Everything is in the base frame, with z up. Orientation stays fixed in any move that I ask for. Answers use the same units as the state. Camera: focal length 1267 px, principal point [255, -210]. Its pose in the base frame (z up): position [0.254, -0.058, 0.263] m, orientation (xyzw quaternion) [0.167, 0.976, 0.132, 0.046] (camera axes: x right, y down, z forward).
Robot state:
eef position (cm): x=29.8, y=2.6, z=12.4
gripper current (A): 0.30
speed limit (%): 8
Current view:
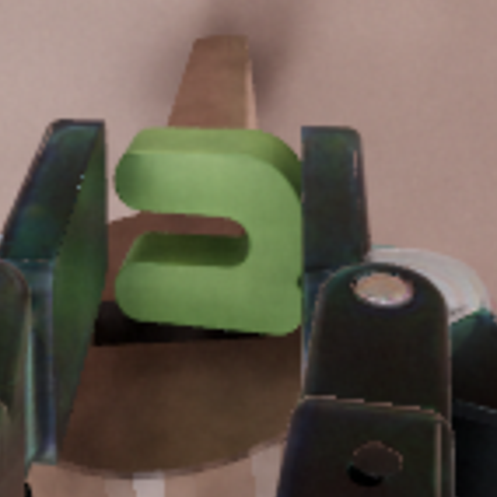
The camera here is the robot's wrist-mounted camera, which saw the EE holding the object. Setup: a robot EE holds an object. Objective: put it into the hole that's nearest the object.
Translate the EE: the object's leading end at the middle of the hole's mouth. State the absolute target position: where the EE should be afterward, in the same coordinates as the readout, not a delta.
x=30.7, y=3.0, z=11.7
